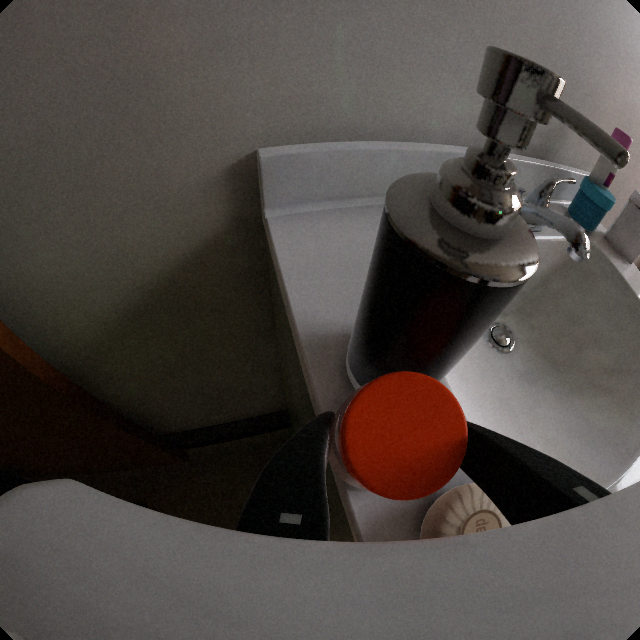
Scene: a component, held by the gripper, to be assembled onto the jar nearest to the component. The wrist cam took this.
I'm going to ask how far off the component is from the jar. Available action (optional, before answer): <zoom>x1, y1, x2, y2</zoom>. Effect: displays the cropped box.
<zoom>290, 330, 510, 550</zoom>
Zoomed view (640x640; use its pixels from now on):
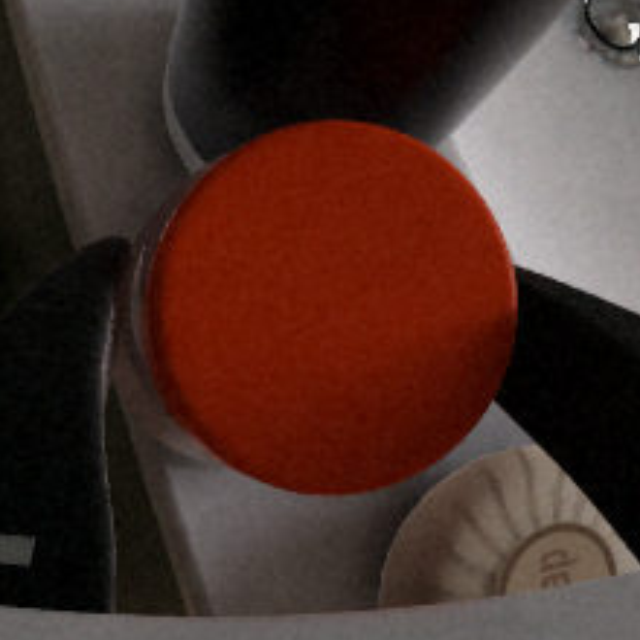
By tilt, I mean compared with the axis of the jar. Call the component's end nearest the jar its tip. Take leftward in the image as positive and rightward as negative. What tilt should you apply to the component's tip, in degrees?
2°
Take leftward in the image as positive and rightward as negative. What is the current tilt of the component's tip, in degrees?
-2°
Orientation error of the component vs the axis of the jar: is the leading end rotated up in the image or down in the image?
up
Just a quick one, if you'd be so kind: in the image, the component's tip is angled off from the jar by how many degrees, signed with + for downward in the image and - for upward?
-7°
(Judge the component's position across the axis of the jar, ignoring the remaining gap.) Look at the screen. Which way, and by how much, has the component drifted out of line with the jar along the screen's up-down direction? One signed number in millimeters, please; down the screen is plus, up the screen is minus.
+6.1 mm
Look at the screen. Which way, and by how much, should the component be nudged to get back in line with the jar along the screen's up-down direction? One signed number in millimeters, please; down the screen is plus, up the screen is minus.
-6.1 mm
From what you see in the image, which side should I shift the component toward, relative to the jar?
The left
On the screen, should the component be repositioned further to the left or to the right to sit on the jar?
It should be repositioned further to the left.
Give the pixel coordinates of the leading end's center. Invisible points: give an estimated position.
(314, 314)
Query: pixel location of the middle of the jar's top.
(293, 284)
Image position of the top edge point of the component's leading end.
(303, 149)
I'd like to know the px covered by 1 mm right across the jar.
5.9
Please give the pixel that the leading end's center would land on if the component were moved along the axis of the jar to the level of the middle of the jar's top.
(308, 319)
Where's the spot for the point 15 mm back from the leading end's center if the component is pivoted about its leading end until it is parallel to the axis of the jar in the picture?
(344, 292)
